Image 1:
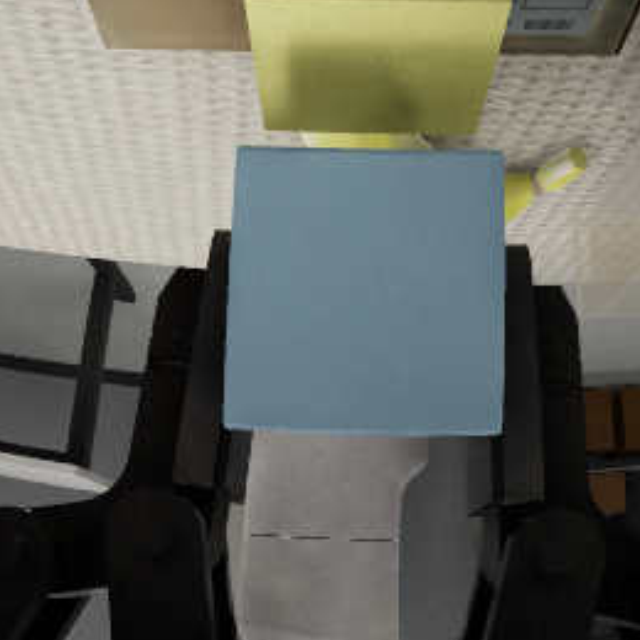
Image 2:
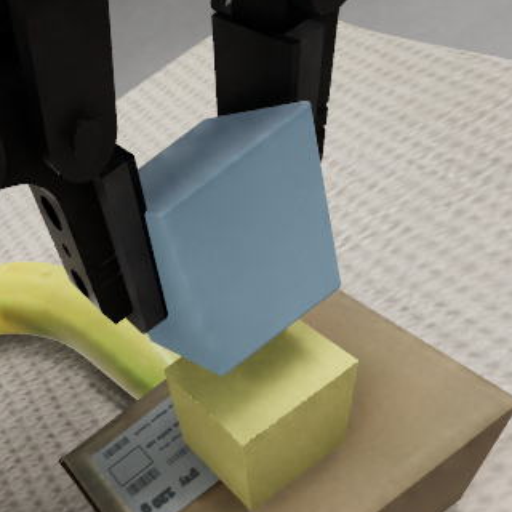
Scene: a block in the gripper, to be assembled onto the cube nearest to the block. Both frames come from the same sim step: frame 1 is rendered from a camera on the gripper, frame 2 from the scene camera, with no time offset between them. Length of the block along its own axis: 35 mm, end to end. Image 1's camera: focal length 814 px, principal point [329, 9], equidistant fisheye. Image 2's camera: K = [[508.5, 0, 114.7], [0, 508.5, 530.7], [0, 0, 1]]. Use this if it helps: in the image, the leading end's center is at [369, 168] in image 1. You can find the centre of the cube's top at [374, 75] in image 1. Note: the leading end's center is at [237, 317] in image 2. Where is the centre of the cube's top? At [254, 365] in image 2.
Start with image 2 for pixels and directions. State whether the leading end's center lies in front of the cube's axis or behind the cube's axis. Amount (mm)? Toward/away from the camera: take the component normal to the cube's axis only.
4.6 mm behind
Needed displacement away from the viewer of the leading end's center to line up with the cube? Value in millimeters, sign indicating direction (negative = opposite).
-4.6
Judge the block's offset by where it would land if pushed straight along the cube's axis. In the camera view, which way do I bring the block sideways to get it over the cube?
To the right
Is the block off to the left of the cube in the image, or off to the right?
It's off to the left.
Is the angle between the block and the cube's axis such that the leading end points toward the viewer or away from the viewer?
toward
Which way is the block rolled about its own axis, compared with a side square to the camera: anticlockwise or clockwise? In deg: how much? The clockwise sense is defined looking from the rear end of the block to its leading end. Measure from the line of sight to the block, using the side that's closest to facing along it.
28 degrees anticlockwise
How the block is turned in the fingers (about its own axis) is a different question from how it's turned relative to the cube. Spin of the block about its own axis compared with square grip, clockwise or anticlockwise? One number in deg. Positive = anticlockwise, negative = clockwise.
0
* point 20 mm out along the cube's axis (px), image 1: [372, 199]
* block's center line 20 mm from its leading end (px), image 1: [366, 308]
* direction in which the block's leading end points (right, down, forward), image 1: [0.03, -0.94, 0.34]
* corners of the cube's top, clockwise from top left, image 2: [161, 369], [263, 293], [360, 360], [242, 446]
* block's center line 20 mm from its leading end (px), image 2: [210, 236]
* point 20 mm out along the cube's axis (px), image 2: [248, 303]
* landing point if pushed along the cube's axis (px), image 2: [241, 353]
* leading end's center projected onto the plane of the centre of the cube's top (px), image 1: [371, 95]
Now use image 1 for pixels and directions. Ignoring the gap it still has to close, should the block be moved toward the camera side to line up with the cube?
Yes
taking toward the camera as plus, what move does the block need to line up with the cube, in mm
+5.4 mm
